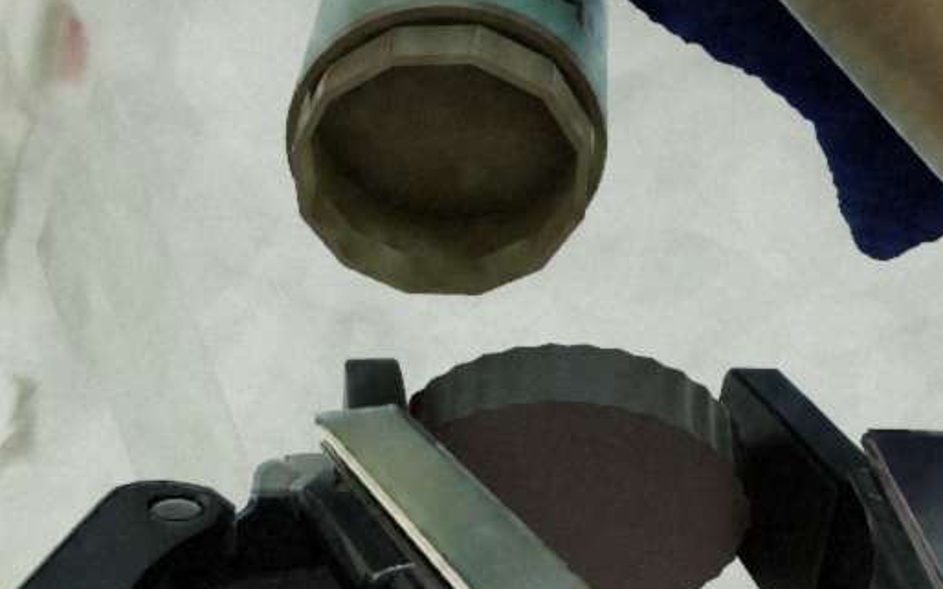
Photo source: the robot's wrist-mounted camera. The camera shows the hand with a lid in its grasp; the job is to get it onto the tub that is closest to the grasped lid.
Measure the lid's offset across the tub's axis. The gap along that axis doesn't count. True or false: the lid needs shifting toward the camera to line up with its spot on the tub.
True
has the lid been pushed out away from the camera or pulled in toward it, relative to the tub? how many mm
pushed out away from the camera, 23.8 mm
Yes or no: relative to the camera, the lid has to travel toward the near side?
Yes
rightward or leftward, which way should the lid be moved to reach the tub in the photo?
leftward
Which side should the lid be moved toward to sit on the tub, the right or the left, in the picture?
left
